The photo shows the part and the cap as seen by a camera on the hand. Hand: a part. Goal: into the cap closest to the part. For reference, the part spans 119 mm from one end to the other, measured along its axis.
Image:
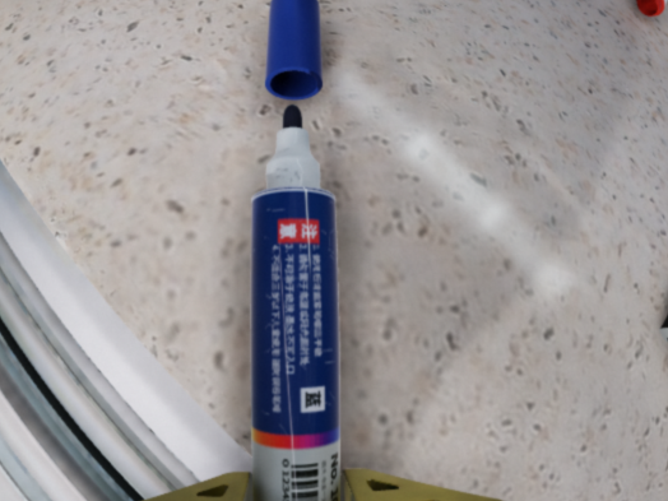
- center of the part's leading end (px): (292, 105)
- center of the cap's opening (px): (293, 84)
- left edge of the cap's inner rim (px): (270, 84)
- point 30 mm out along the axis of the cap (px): (292, 185)
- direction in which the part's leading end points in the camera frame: [-0.01, -1.00, 0.10]
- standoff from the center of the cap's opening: 0.012 m
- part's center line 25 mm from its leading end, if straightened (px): (291, 201)
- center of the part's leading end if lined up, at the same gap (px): (293, 122)
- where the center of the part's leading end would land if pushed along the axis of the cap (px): (292, 66)
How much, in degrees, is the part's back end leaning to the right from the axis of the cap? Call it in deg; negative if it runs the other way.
1
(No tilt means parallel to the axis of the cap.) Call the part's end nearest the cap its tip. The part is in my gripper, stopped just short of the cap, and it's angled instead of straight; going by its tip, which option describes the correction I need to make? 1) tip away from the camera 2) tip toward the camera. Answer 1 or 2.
1
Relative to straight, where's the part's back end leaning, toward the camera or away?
It's leaning away from the camera.
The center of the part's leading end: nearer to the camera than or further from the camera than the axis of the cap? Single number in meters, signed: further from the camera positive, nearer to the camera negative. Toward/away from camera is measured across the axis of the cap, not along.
-0.008
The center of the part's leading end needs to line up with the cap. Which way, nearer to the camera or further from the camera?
further
